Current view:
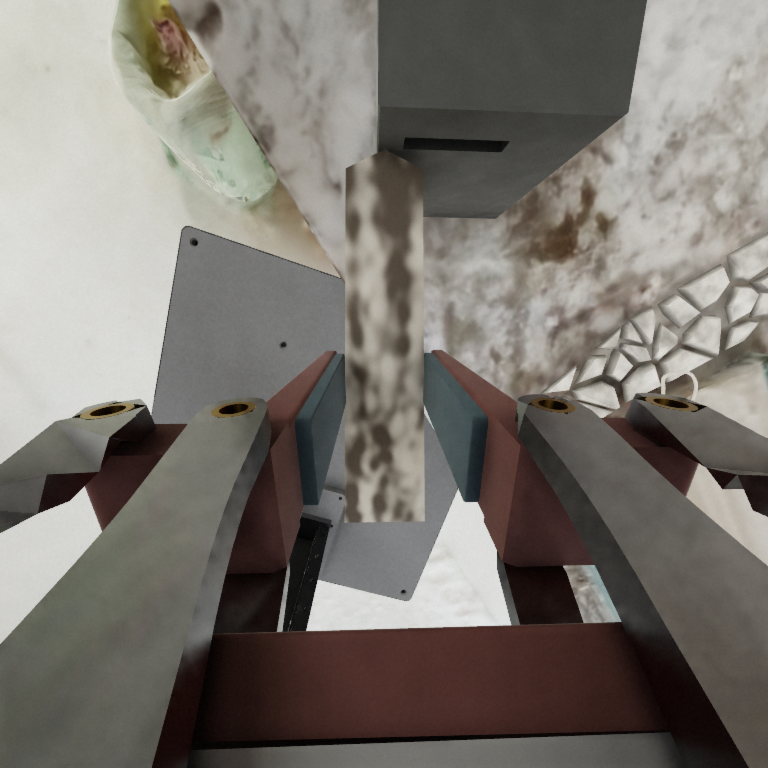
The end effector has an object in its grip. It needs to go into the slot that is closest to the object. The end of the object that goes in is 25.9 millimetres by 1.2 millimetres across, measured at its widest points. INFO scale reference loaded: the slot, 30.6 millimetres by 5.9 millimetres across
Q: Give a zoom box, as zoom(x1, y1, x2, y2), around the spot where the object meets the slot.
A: zoom(230, 30, 620, 420)
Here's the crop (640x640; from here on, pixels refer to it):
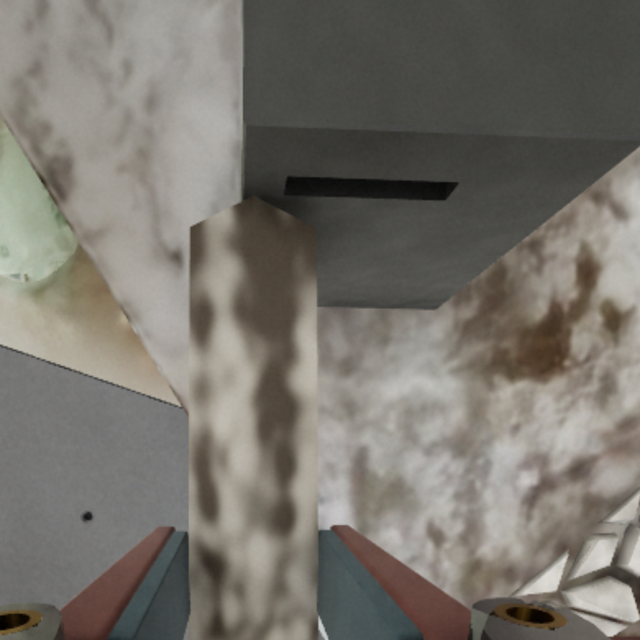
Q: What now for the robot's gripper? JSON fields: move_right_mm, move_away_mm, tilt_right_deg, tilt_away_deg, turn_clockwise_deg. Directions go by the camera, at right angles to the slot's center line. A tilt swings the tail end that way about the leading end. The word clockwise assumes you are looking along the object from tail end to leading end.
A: {"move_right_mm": 21.2, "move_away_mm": -0.7, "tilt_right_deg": 0, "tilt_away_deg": -5, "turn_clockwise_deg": 1}
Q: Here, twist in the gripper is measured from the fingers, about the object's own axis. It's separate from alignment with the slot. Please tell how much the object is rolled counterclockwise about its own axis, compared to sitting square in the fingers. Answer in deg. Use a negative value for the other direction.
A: 0
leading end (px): (253, 197)
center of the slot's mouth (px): (369, 189)
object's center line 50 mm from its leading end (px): (253, 471)
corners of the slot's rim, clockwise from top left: (287, 176), (459, 182), (445, 200), (283, 195)
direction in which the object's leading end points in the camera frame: [0.00, -0.95, -0.30]
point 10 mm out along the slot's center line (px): (365, 251)
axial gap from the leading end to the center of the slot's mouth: 0.2 mm
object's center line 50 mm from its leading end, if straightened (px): (250, 471)
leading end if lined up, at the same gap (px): (369, 190)
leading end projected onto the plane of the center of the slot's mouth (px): (253, 196)
